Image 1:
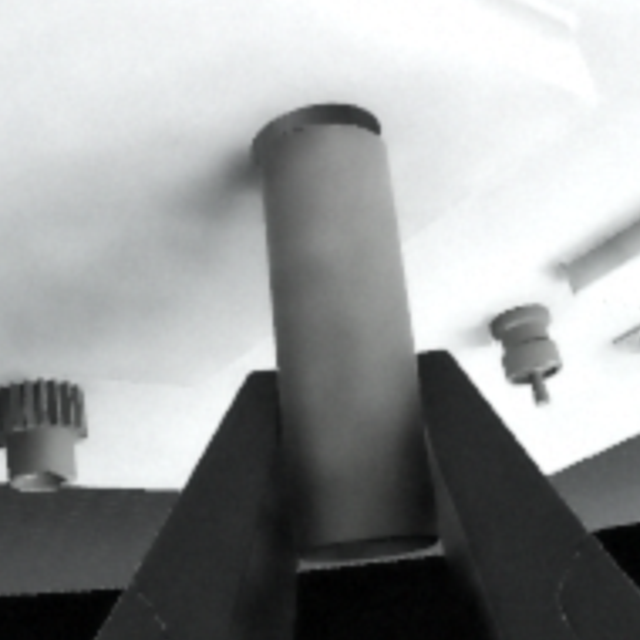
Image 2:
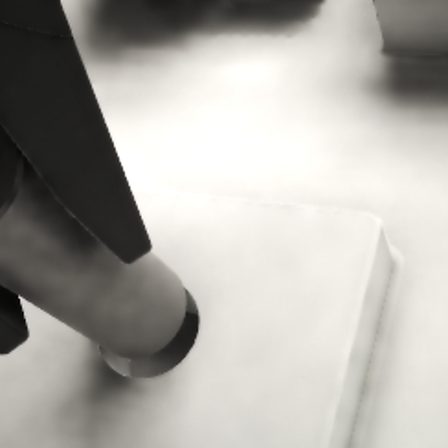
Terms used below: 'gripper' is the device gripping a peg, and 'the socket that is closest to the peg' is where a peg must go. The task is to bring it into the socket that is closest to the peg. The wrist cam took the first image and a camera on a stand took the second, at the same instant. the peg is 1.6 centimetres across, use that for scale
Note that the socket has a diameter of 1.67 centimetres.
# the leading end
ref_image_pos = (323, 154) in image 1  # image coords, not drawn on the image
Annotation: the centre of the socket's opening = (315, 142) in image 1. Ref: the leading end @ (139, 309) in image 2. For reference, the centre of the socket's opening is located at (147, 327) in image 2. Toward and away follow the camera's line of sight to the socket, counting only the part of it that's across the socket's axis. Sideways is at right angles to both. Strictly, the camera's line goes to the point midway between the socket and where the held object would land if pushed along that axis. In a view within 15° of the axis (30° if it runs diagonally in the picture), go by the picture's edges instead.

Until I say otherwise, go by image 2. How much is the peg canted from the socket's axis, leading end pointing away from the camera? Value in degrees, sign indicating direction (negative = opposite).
2
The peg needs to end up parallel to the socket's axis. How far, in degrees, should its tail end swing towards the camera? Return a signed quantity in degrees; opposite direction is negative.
-2
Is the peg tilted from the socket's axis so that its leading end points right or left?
right
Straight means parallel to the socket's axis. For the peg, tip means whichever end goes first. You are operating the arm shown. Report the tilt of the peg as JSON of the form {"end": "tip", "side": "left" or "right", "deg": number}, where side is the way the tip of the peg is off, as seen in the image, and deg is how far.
{"end": "tip", "side": "right", "deg": 6}
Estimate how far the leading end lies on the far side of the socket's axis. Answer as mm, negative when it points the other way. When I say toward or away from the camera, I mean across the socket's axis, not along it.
1.5
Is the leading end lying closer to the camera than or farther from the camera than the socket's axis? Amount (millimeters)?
farther, 1.5 mm
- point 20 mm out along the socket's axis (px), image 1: (346, 282)
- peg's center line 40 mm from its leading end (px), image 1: (358, 470)
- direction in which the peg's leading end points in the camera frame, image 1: [-0.11, -0.89, 0.44]
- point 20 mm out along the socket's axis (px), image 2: (97, 272)
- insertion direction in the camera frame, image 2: [0.35, 0.40, 0.84]
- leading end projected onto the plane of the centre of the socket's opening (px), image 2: (146, 316)
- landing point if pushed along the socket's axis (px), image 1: (319, 135)
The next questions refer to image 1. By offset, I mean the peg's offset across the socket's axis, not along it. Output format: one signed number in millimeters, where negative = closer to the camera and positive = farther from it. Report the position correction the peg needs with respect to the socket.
1.7
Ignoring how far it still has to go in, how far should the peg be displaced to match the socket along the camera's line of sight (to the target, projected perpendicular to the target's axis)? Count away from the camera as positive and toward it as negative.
+1.7 mm
